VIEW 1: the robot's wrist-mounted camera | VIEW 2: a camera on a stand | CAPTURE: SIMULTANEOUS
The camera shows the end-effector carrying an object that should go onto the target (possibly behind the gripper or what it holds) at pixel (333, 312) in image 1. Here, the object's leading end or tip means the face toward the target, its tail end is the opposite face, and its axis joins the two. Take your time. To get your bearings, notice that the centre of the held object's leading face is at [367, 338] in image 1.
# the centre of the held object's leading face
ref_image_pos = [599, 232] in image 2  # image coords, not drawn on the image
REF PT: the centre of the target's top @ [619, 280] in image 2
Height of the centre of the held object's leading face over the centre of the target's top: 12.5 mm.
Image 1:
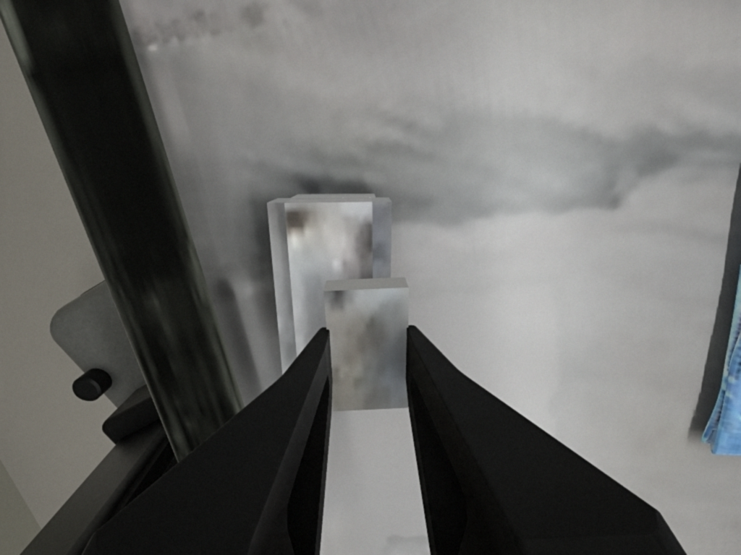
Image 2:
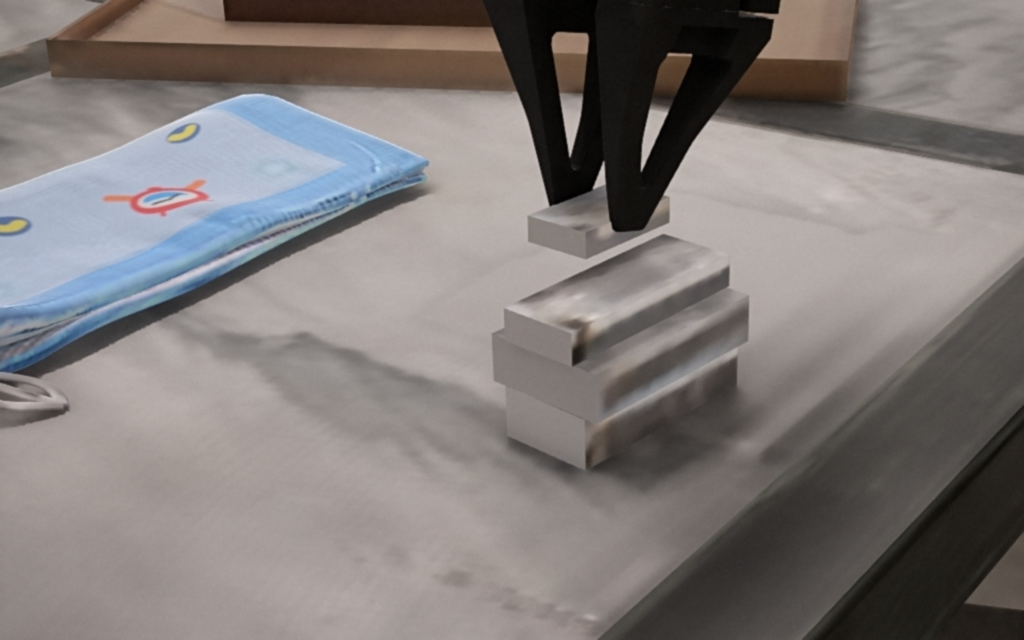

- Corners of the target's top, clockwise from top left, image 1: [283, 202], [372, 201], [374, 404], [300, 405]
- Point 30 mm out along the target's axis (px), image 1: [324, 355]
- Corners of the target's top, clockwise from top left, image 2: [502, 307], [663, 233], [730, 254], [571, 333]
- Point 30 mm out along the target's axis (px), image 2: [619, 194]
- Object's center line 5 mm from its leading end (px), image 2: [599, 217]
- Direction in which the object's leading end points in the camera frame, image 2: [0.03, 0.92, 0.40]
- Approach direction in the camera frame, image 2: [0.04, 0.90, 0.43]
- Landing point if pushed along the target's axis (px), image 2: [600, 266]
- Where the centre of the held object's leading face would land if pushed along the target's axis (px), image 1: [367, 322]

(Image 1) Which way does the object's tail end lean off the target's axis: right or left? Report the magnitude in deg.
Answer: Right, 1 deg

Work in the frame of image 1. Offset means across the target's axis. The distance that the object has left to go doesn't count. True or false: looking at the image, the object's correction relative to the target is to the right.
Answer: False

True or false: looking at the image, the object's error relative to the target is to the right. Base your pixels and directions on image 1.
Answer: True

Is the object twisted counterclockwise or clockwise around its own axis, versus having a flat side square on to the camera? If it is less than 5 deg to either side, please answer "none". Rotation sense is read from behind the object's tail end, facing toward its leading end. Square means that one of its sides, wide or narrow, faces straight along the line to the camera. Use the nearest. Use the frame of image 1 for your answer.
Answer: none

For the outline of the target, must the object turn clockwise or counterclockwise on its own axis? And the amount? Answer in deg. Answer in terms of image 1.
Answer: Clockwise, 1 deg

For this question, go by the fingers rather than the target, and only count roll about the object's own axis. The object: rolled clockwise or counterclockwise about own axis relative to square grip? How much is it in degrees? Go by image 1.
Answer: Counterclockwise, 1 deg

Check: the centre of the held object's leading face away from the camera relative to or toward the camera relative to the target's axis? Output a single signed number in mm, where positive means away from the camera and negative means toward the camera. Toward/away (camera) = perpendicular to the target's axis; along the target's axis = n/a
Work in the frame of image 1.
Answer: 3

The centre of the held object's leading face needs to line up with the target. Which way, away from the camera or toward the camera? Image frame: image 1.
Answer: Toward
